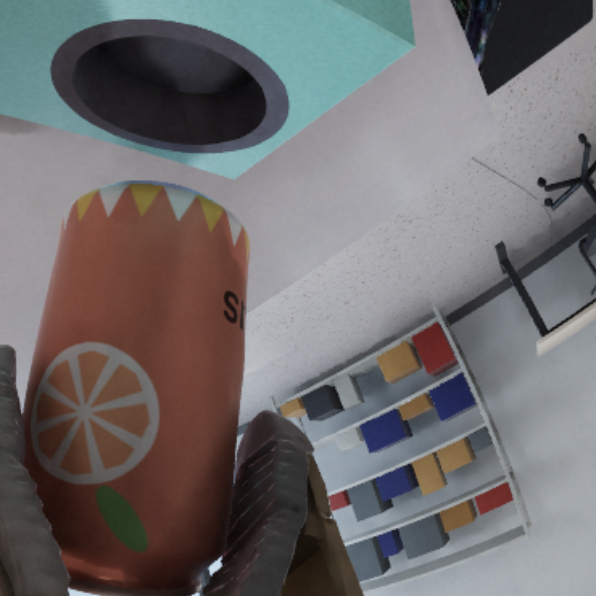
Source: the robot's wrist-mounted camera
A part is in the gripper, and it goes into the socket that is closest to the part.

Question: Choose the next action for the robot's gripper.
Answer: Swing the part's rear end 3° left and 13° farther from the camera, pivoting on its leading end. Move the part 0.0050 m left and 0.0210 m closer to the camera. Then slide it straight in.

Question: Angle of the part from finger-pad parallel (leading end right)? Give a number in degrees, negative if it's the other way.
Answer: -2
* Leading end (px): (156, 222)
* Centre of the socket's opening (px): (167, 98)
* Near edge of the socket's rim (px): (178, 39)
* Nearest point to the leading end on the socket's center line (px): (146, 201)
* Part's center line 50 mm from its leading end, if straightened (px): (129, 360)
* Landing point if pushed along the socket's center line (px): (175, 128)
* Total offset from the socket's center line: 0.0216 m
